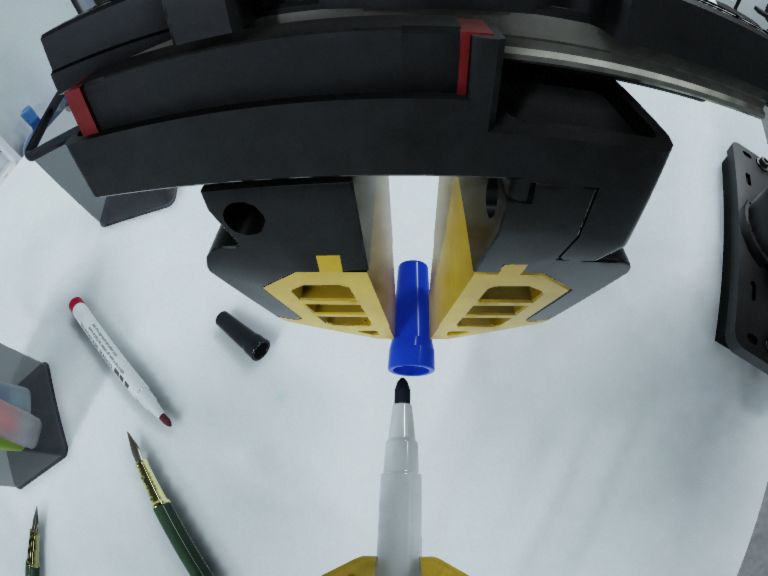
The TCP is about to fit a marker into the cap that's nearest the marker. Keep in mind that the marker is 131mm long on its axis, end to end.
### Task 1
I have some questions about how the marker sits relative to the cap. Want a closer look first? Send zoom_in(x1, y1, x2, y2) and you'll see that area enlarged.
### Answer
zoom_in(350, 350, 490, 490)
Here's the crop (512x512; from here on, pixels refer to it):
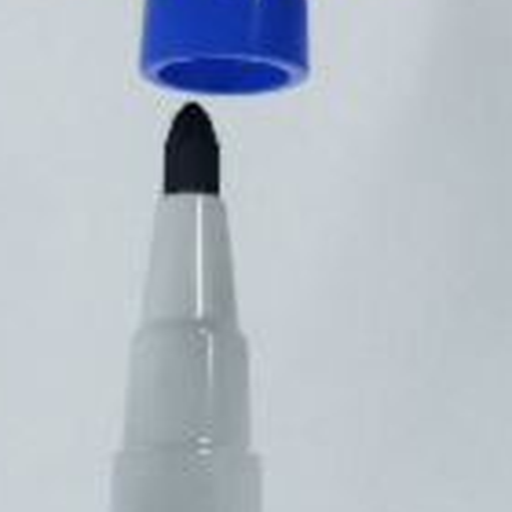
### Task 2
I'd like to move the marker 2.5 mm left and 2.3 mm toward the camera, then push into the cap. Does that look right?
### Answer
No. That move goes the wrong way. Swing the marker's tail end 9° away from the camera, pivoting on its leading end. Move the marker 2.5 mm right and 2.3 mm toward the camera. Then guide it straight in.
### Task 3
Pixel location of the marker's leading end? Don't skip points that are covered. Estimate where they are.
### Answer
(192, 103)
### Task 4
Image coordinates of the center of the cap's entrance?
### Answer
(223, 76)
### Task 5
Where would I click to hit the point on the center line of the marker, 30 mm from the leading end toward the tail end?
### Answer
(186, 468)
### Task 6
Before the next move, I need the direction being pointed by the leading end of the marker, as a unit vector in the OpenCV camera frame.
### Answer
[0.03, -0.82, 0.57]
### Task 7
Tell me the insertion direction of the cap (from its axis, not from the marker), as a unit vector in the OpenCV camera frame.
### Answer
[0.05, -0.89, 0.45]
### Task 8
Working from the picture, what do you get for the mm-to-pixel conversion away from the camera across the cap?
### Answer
3.1
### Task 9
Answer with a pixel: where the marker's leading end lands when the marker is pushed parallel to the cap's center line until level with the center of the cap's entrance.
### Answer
(192, 82)
